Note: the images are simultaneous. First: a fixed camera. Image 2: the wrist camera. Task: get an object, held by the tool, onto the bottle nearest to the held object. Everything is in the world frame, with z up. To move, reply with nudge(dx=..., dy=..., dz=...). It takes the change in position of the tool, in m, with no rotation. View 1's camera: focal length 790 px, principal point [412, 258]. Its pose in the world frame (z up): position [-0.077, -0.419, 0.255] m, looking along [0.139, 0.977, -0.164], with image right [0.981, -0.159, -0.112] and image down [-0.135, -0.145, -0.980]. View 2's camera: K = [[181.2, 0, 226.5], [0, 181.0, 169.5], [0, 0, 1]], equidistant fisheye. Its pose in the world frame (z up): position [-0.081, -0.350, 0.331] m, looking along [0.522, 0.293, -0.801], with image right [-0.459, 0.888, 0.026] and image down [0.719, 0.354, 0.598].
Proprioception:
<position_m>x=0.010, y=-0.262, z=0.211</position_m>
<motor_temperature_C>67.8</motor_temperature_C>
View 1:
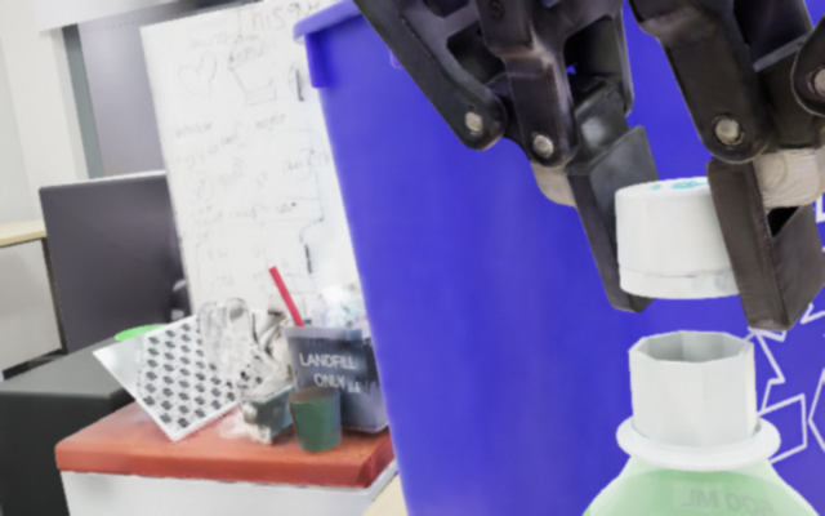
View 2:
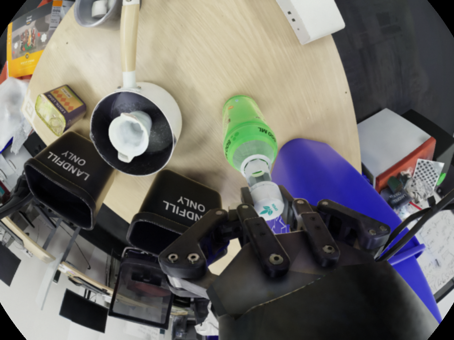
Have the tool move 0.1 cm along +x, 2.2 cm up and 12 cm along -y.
nudge(dx=0.001, dy=-0.120, dz=0.022)
